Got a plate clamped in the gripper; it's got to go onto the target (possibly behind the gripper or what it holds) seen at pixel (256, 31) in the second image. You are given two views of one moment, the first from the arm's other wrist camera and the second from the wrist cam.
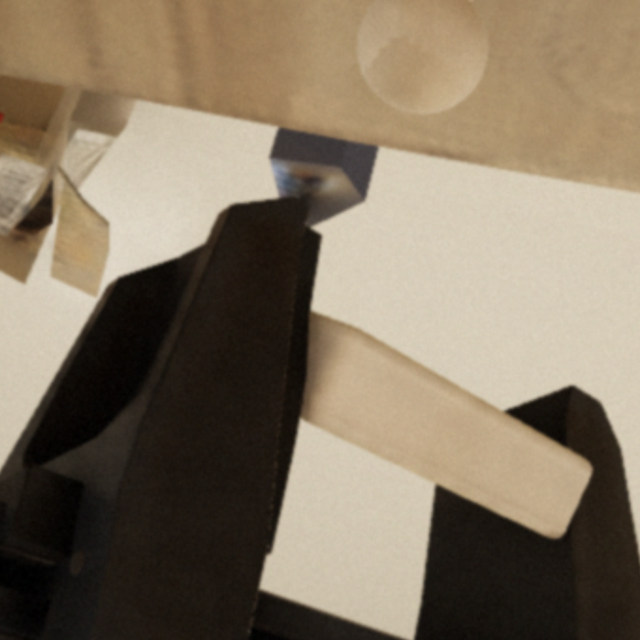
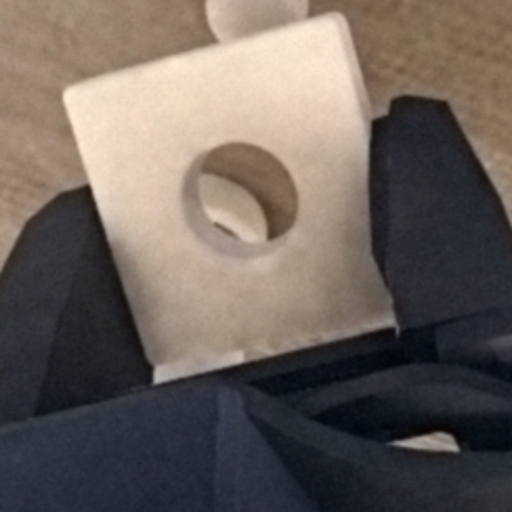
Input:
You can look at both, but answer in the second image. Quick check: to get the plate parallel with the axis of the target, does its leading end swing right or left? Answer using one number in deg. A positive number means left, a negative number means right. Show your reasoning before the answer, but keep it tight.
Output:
Leading end at [251, 186]
10 mm back along its center line: [235, 201]
If it were straight, that would be at [250, 227]
The difference has a component of 14.9 px left
At about 6.78 px/mm, that's 14.9 / 6.78 = 2.2 mm
Its rear end leans asin(2.2 / 10) = 13° that way, so its leading end points right
Final answer: 13
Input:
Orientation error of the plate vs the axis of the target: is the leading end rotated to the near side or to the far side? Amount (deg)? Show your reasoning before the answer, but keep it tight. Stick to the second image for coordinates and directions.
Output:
Leading end at [251, 186]
10 mm back along its center line: [235, 201]
If it were straight, that would be at [250, 227]
The difference has a component of 20.6 px to the near side
At about 5.3 px/mm, that's 20.6 / 5.3 = 3.9 mm
Its rear end leans asin(3.9 / 10) = 23° that way, so its leading end points to the far side
Final answer: Far side, 23°
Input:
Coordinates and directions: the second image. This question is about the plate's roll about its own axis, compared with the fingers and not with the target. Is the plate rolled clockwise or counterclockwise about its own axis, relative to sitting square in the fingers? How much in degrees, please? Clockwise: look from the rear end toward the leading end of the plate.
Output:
Clockwise, 2°
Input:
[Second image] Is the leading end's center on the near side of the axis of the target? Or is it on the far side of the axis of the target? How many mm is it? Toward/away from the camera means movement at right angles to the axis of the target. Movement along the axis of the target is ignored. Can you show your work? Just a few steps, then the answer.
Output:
The second image: leading end at [251, 186], target at [256, 31]
The first image: leading end at [375, 357], target at [411, 95]
Let g be the gap along the axis, d the offset away from the second image's camera, and s the offset to the right in the second image
s ≈ -0.2 mm
In the second image it looks 24.1 mm out along the axis: 0.48 g + 0.88 d = 24.1
In the first image it looks 32.6 mm out along the axis: 0.76 g - 0.32 d - 0.57 s = 32.6
Solving: g = 44.1 mm, d = 3.3 mm
Final answer: Far side, 3.3 mm
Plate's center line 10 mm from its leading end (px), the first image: [339, 429]
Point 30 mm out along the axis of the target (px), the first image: [371, 264]
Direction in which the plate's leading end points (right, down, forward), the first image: [0.44, -0.89, 0.15]
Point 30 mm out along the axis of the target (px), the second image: [254, 118]
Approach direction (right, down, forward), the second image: [0.00, -0.58, 0.81]
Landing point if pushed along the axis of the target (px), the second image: [254, 46]
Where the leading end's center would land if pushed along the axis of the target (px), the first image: [433, 94]
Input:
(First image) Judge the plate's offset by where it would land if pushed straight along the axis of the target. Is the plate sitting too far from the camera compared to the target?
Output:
No
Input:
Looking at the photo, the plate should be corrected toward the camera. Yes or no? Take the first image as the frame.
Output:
No
